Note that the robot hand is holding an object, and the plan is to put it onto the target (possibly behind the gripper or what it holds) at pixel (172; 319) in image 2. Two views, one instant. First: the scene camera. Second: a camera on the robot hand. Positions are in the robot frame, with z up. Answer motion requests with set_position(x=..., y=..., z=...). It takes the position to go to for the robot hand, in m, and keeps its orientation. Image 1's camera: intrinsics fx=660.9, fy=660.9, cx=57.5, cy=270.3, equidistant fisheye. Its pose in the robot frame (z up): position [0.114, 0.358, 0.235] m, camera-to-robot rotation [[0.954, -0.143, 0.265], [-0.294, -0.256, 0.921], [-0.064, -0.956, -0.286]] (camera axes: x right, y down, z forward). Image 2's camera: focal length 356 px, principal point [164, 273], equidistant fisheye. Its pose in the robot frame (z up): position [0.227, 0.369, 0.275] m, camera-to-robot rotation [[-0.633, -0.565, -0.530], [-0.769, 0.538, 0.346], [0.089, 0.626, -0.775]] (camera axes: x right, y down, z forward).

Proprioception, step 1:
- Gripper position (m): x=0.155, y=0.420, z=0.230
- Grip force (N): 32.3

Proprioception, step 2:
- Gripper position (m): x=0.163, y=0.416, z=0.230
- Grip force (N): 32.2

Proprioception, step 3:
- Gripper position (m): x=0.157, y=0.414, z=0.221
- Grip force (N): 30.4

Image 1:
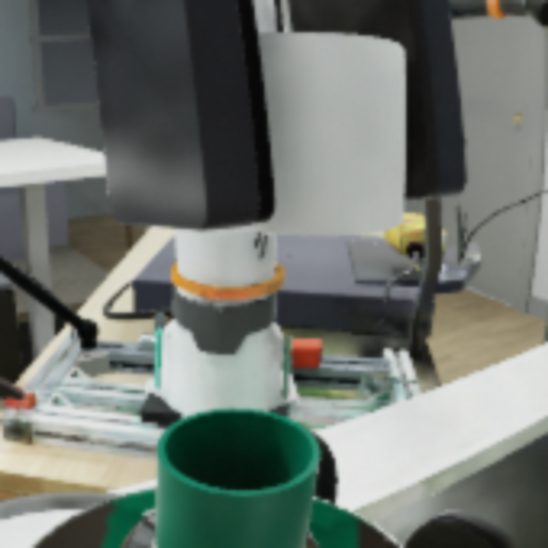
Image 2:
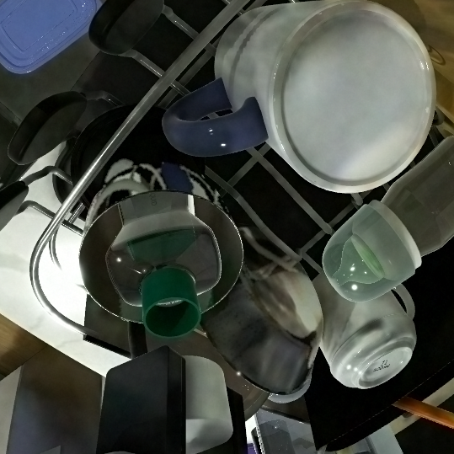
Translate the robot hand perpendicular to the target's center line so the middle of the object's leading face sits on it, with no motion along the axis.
set_position(x=0.153, y=0.417, z=0.221)
